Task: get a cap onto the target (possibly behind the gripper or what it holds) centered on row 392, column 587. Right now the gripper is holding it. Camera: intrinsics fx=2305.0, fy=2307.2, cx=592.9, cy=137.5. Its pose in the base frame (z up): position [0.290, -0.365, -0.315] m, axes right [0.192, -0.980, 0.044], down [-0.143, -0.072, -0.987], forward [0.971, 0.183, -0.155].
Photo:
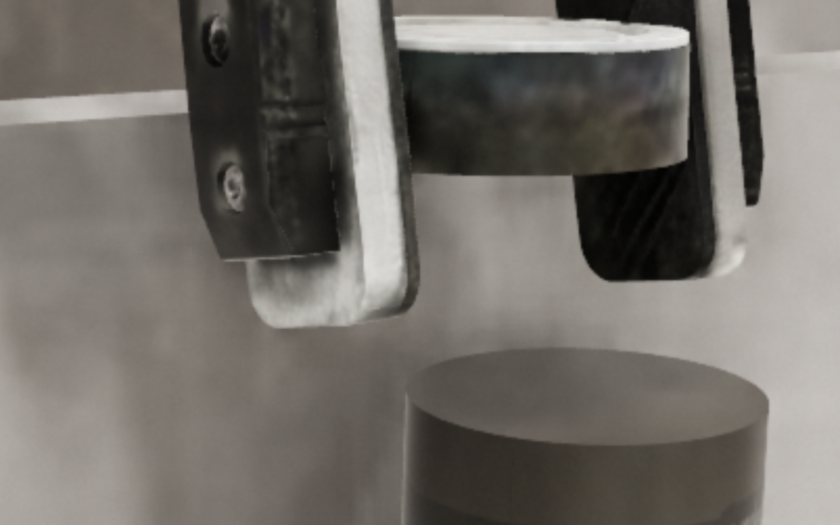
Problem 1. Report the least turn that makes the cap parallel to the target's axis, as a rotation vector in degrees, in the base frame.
[2, -2, 0]
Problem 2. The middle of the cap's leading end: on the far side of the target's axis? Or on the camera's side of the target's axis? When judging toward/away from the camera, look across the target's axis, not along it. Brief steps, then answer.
Leading end at (495, 151), target at (587, 392)
Gap along the axis ≈ 27.8 mm
Pushed straight on, it lands at (485, 408)
Its miss has a component of 20.4 px towards the camera
Scale that way ≈ 2.47 px/mm
Offset = 20.4 / 2.47 = 8.3 mm
=> Camera's side
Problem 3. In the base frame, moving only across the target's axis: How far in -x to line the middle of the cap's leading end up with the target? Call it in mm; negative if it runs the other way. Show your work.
Move right ≈ 11.0 mm, along [0.20, -0.98, 0.00]
Move away from the camera ≈ 8.2 mm, along [0.98, 0.20, 0.00]
x: 11.0 × 0.2 + 8.2 × 0.98 = 10.2 mm
=> -10.2
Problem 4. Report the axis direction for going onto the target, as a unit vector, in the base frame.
[0.00, 0.00, -1.00]
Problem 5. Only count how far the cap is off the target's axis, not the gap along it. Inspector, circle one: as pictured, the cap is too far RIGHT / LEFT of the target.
Left
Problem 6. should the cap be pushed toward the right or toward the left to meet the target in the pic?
toward the right
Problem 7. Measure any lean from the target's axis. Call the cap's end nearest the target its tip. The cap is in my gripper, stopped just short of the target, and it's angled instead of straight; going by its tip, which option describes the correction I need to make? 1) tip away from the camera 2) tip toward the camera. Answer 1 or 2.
1
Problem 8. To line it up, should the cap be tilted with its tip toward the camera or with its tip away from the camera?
Tilt it 3° with its tip away from the camera.
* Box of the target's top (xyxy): [406, 347, 767, 444]
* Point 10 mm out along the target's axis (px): (591, 304)
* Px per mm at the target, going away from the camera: 2.4
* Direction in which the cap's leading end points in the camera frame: [-0.02, 0.99, 0.11]
